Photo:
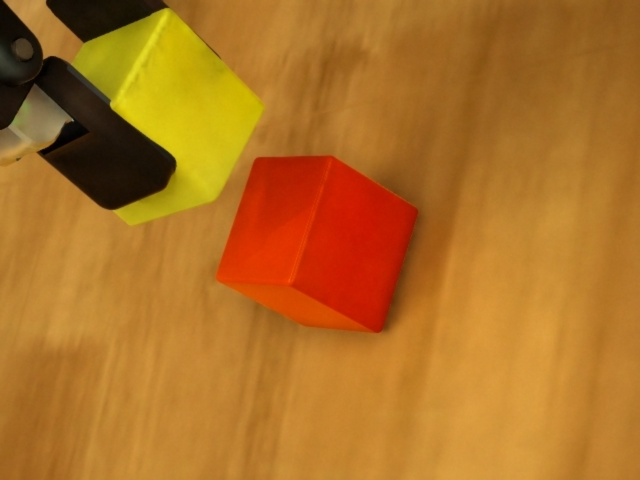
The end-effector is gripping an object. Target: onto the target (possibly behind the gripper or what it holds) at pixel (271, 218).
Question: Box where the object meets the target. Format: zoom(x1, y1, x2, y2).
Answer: zoom(80, 0, 470, 390)
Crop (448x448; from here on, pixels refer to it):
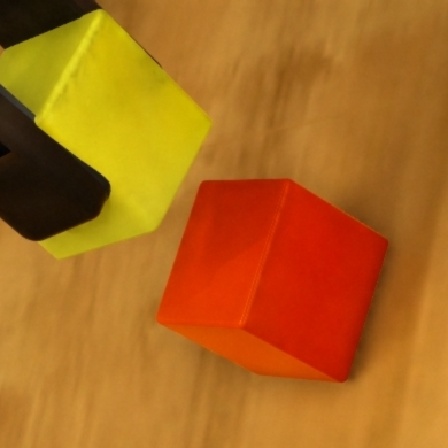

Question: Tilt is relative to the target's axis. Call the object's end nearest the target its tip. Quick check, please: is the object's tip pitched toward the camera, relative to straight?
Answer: Yes

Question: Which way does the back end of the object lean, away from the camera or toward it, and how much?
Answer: Away from the camera, 6 degrees.

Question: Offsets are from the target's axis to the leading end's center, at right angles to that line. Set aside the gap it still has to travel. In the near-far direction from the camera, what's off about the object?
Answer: It's too far from the camera.

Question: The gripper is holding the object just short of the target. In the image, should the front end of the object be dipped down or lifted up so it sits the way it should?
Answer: up

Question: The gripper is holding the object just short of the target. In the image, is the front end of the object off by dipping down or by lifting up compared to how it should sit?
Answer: down
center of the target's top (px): (219, 250)
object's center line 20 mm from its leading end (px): (69, 128)
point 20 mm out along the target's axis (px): (149, 211)
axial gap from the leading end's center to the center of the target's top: 23.3 mm
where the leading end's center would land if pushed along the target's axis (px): (217, 237)
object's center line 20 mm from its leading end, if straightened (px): (60, 149)
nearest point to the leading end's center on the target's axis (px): (137, 205)
